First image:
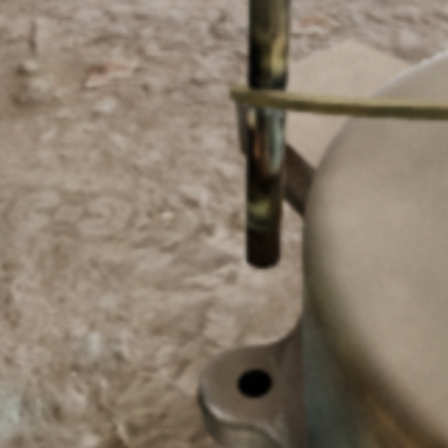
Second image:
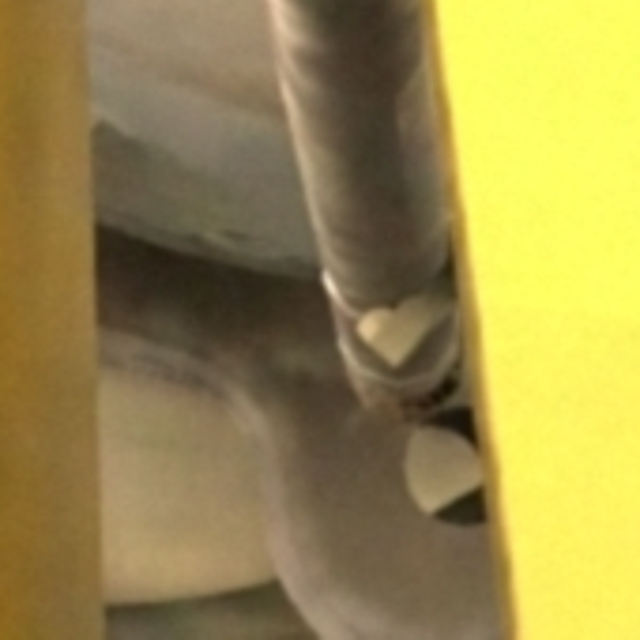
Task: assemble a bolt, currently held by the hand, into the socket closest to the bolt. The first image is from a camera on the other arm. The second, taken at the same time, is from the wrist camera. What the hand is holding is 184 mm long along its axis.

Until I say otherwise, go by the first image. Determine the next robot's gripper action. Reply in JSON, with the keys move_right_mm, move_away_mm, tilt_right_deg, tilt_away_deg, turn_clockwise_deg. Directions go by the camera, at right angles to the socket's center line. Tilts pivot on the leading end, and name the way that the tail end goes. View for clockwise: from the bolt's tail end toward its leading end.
{"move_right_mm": -3.5, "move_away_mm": -6.1, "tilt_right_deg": -5, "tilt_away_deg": -10, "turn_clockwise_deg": 0}
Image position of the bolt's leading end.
(262, 260)
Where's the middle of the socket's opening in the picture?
(254, 383)
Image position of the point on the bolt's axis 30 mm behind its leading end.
(267, 86)
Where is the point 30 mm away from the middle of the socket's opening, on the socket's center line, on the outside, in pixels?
(239, 267)
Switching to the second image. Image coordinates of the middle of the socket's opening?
(463, 466)
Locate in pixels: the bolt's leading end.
(405, 366)
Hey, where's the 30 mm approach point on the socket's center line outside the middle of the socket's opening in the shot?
(573, 403)
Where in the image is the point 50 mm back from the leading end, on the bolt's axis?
(366, 138)
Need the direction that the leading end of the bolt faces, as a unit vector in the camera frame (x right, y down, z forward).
[0.05, 0.38, 0.92]
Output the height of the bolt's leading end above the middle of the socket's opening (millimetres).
24.2 mm
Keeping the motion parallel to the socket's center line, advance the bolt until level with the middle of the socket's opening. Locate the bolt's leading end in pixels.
(330, 420)
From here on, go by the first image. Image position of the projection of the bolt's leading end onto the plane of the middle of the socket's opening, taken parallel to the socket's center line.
(271, 352)
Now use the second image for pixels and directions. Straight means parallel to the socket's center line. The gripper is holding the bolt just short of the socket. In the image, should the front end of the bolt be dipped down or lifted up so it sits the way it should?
up
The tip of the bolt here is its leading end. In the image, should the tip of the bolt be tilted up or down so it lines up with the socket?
up
